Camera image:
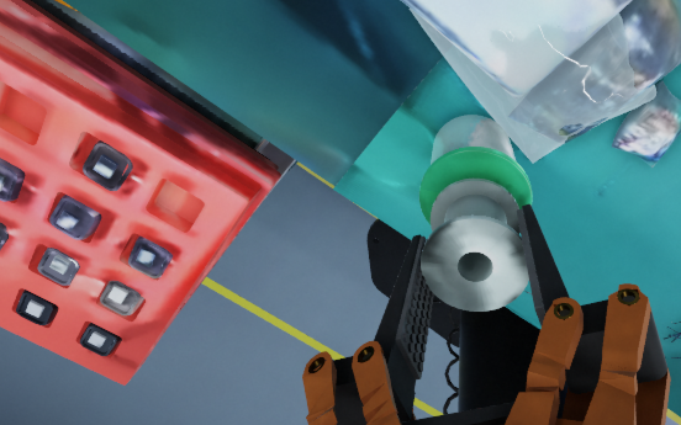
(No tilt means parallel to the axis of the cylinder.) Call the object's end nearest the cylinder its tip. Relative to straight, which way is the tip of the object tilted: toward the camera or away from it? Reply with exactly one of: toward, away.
away
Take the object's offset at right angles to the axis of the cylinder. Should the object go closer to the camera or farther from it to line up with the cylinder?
Closer
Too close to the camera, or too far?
Too far.
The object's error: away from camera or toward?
Away from the camera.
